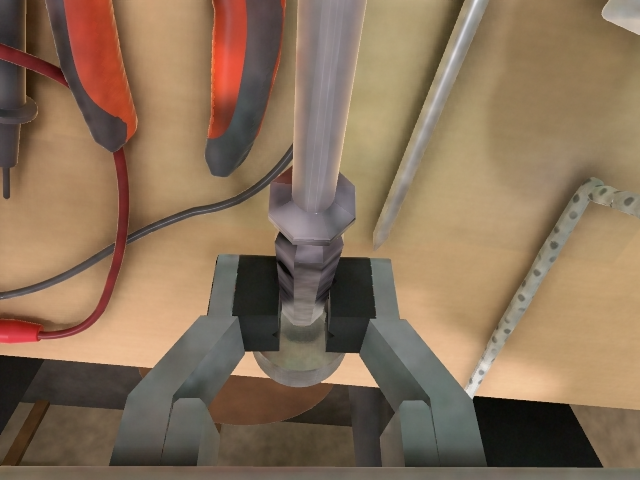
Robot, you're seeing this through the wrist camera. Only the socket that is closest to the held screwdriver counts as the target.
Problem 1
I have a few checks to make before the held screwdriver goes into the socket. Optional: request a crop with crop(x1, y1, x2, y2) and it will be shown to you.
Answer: crop(190, 170, 370, 350)
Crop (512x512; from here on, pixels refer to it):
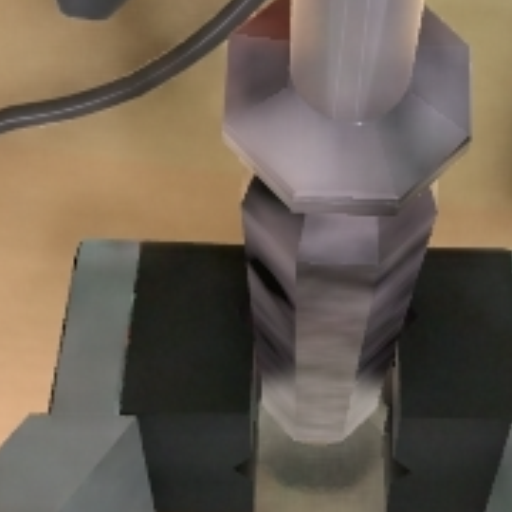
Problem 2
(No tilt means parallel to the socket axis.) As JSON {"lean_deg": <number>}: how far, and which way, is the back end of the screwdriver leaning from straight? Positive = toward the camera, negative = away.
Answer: {"lean_deg": 8}
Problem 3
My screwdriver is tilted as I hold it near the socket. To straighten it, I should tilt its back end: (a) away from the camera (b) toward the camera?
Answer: a
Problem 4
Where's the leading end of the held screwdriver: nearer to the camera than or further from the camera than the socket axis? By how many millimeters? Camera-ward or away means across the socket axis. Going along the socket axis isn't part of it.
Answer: 0 mm
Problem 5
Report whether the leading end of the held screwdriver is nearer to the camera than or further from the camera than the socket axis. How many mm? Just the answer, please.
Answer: 0 mm
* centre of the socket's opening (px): x=318, y=412
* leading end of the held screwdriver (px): x=318, y=398
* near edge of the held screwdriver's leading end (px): x=313, y=446
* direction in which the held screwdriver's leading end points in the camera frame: [-0.06, 0.36, 0.93]
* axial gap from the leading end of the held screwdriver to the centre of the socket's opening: 3 mm
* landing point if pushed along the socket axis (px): x=317, y=409
